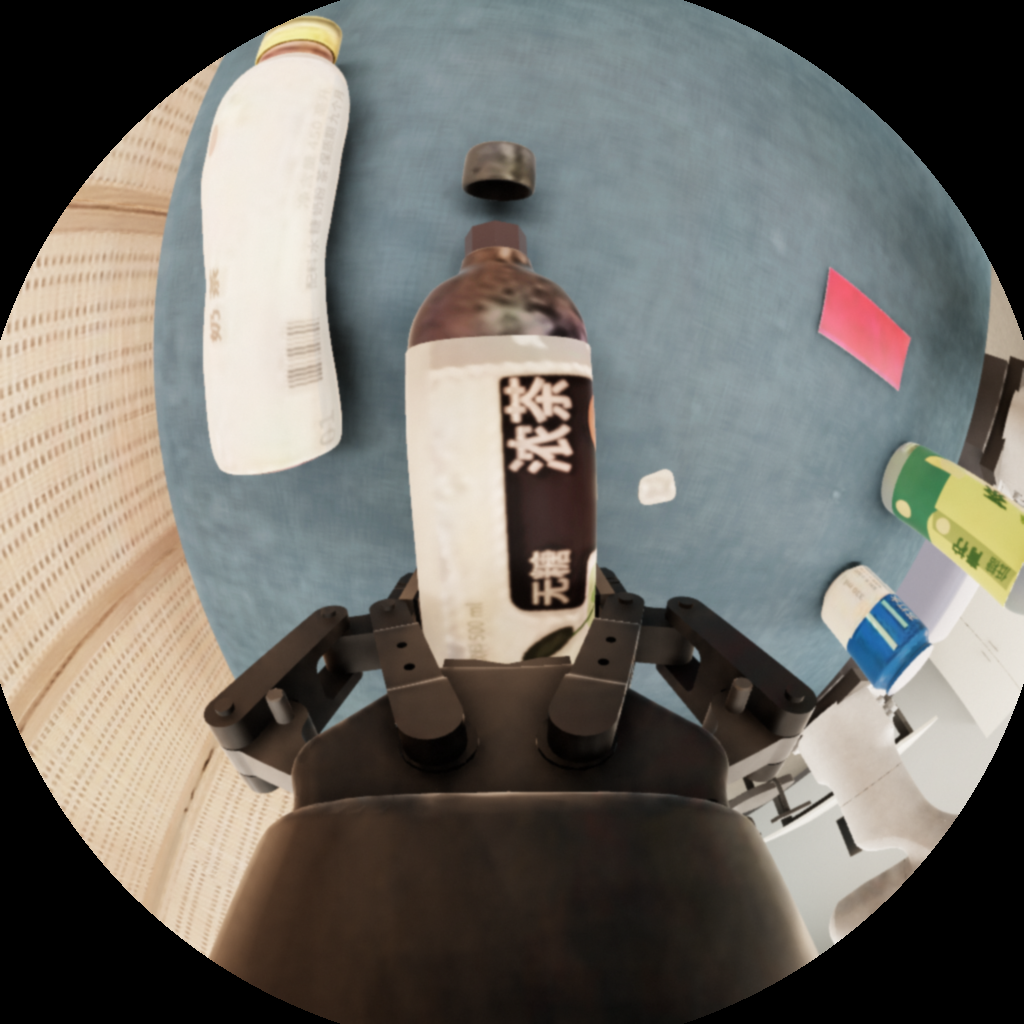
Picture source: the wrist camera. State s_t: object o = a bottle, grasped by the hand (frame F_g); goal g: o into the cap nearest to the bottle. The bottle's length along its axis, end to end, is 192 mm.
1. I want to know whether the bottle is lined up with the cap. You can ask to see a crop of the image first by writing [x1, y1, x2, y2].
[290, 110, 630, 450]
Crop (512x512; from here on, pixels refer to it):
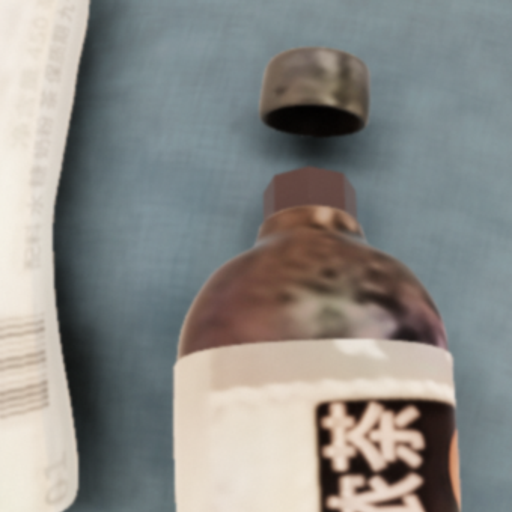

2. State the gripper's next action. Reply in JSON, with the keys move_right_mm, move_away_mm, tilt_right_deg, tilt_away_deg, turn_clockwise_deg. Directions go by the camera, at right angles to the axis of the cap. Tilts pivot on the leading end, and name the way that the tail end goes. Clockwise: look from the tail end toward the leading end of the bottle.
{"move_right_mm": -0.6, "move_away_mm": 0.4, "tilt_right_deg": -5, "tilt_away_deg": 19, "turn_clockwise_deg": 0}

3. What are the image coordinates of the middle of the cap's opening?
[313, 121]

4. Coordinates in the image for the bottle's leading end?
[309, 190]

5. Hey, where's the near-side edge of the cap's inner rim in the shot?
[314, 104]

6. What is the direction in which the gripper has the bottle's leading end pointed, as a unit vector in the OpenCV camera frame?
[-0.03, -0.99, -0.15]

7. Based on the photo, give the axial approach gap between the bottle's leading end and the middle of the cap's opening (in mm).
20.8 mm

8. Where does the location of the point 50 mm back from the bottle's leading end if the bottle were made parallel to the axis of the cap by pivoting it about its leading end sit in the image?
[295, 374]

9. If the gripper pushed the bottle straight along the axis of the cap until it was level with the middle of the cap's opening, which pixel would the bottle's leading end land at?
[315, 121]

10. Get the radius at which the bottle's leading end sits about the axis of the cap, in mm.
0.7 mm
